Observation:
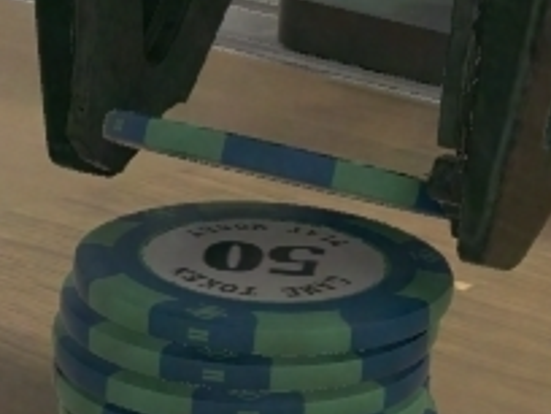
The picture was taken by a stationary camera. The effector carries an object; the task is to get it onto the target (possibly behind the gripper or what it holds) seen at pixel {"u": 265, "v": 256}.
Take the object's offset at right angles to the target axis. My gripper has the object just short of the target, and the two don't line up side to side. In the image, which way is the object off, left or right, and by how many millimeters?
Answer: Right, 1.7 mm
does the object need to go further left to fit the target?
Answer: yes
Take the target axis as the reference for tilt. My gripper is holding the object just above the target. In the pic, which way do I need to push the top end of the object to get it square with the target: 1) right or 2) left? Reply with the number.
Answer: 2
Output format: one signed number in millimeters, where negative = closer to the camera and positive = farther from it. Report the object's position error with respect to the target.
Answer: 3.4
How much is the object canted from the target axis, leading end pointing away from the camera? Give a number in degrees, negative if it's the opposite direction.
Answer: -18
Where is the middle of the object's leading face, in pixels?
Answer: [287, 182]
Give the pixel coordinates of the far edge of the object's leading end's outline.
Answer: [278, 182]
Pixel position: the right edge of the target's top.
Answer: [456, 269]
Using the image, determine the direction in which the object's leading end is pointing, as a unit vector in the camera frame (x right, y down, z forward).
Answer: [-0.23, 0.97, 0.01]
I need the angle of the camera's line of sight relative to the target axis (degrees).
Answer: 71 degrees
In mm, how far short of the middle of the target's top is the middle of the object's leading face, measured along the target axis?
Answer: 7.2 mm
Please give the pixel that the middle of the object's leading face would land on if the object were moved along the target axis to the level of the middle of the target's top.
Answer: [282, 247]
